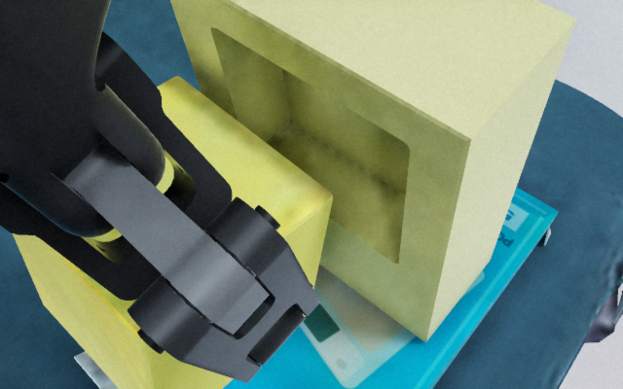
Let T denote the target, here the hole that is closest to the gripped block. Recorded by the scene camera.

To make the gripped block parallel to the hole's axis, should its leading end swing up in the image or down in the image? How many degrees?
Up, 8°
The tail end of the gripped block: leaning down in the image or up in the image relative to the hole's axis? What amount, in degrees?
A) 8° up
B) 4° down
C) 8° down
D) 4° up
A
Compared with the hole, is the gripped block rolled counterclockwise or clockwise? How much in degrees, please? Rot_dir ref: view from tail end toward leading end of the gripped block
Clockwise, 2°
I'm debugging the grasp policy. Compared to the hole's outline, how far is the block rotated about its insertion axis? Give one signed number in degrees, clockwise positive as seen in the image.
2°
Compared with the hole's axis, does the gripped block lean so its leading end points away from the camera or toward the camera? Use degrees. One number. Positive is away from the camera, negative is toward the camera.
10
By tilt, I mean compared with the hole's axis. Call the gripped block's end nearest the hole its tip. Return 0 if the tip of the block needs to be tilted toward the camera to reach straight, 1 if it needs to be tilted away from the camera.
0
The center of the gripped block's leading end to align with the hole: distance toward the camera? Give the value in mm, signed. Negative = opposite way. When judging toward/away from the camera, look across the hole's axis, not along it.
31.3
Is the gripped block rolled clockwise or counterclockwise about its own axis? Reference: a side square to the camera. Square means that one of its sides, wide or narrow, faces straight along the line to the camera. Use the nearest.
Counterclockwise
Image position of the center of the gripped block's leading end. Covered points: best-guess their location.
(250, 198)
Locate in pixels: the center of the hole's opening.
(311, 154)
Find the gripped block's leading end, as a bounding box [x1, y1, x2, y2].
[179, 72, 336, 311]
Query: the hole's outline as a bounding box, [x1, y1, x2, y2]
[209, 24, 410, 266]
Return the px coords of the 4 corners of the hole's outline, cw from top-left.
(209, 24), (410, 145), (399, 266), (248, 160)
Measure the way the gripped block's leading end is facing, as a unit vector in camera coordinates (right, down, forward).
[0.69, -0.51, 0.52]
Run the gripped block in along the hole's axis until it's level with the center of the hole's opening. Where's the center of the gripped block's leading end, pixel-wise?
(279, 169)
